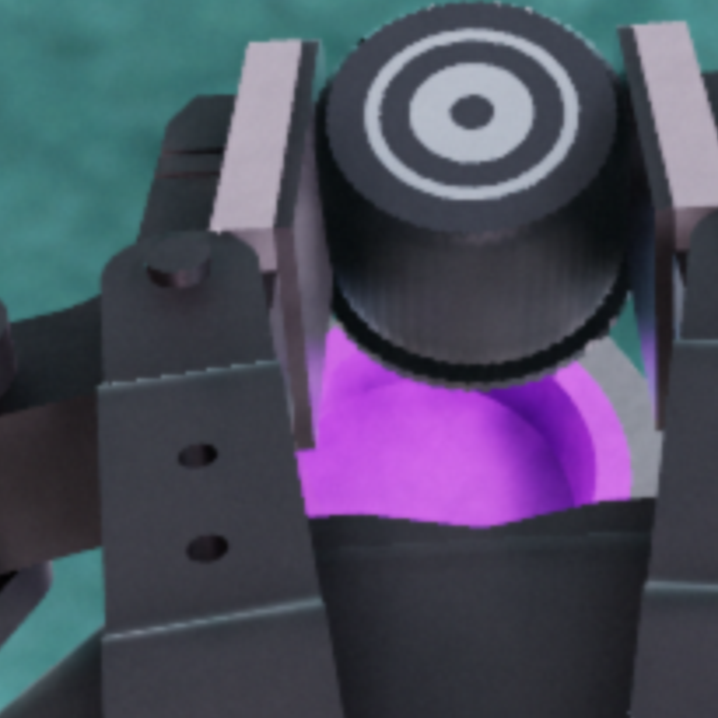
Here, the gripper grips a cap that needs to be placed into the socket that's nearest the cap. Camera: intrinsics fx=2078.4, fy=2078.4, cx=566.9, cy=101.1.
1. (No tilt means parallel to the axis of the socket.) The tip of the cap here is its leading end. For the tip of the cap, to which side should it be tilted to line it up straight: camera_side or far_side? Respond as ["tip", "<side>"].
["tip", "camera_side"]
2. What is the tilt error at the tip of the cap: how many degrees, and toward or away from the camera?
9° away from the camera
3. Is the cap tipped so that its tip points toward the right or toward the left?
Its tip points toward the right.
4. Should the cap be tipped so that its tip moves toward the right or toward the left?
Its tip should move toward the left.
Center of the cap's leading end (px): [477, 249]
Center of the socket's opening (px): [452, 451]
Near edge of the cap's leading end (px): [435, 388]
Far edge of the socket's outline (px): [488, 339]
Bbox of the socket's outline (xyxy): [303, 331, 596, 584]
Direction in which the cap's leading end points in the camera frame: [-0.01, 0.61, 0.79]
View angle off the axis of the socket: 35°
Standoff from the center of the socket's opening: 35.5 mm
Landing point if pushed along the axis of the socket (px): [413, 451]
